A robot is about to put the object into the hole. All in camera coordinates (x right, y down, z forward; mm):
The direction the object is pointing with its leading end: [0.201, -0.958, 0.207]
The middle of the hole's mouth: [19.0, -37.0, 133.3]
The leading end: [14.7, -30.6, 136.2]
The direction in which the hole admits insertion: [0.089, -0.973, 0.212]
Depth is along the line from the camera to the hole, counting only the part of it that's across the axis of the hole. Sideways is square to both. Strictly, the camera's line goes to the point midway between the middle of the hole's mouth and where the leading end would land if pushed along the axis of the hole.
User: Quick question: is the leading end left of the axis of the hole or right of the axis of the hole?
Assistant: left

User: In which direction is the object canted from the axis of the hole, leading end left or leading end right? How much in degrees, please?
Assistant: right, 6 degrees

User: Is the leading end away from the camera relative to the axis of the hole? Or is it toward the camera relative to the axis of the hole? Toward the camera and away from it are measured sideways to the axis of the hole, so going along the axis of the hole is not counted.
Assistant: away
